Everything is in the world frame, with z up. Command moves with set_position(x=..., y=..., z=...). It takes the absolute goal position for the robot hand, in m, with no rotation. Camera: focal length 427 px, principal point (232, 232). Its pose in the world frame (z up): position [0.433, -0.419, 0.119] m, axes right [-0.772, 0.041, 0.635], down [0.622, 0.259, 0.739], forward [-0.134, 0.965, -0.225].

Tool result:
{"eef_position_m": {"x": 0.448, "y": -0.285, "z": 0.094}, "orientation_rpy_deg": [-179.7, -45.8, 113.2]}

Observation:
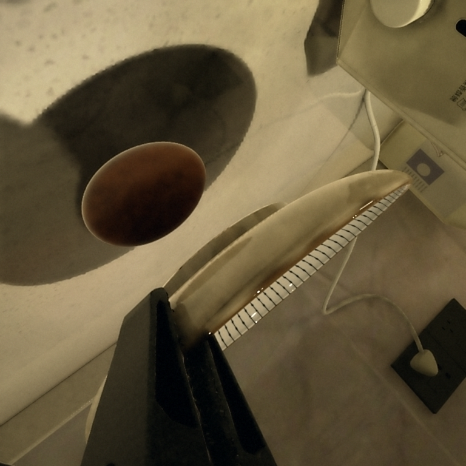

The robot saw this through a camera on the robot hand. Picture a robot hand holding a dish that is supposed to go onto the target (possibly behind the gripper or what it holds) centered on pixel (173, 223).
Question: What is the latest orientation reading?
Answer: [-179.7, -45.8, 113.2]
